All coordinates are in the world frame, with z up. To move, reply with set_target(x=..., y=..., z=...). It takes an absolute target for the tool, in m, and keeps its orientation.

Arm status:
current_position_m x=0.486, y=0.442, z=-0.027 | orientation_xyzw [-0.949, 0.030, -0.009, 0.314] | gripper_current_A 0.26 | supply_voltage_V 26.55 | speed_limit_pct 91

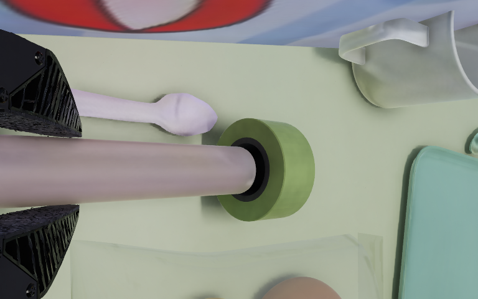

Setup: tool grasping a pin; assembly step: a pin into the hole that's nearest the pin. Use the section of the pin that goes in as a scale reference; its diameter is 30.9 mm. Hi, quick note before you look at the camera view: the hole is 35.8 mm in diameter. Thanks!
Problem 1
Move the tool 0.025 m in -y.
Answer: set_target(x=0.486, y=0.417, z=-0.027)
